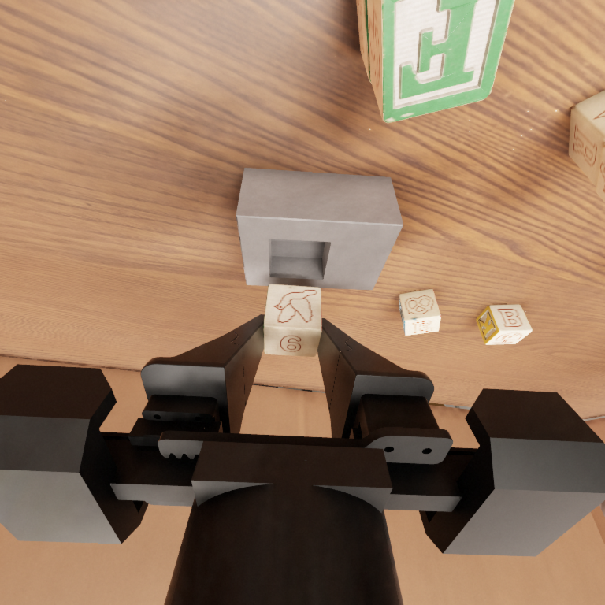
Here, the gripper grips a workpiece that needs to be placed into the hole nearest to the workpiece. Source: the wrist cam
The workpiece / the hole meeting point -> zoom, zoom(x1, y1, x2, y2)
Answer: zoom(230, 210, 400, 380)
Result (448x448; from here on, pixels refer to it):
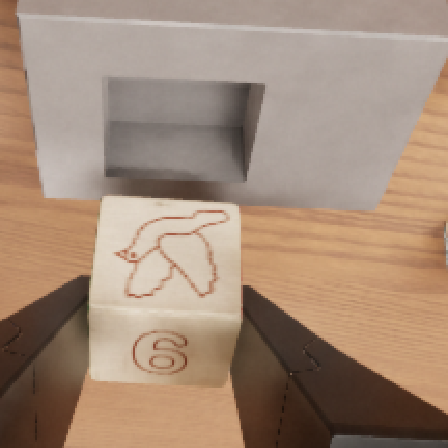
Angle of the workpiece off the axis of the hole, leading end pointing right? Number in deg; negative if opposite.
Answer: +1
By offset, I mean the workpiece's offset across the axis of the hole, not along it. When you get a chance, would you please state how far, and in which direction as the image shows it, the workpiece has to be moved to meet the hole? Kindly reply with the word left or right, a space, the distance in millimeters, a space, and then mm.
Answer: right 3 mm
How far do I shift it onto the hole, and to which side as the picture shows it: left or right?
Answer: 3 mm to the right
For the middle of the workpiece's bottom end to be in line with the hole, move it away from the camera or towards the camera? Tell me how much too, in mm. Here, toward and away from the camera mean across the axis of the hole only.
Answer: 17 mm towards
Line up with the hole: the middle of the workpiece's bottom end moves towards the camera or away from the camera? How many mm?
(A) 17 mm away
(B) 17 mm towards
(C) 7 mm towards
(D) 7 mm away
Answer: B
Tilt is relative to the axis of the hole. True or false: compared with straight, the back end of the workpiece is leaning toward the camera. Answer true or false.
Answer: true
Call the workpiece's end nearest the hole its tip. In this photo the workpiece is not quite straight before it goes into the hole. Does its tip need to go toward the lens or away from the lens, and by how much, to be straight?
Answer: Toward the lens, 5°
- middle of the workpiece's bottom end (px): (166, 238)
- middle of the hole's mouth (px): (179, 134)
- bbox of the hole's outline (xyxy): [101, 75, 266, 183]
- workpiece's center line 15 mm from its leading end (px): (164, 293)
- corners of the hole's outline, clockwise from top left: (101, 75), (266, 84), (245, 183), (104, 177)
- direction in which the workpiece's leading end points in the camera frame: [0.02, -0.79, 0.61]
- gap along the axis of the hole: 16 mm
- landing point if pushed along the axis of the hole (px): (168, 181)
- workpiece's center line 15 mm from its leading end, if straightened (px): (165, 296)
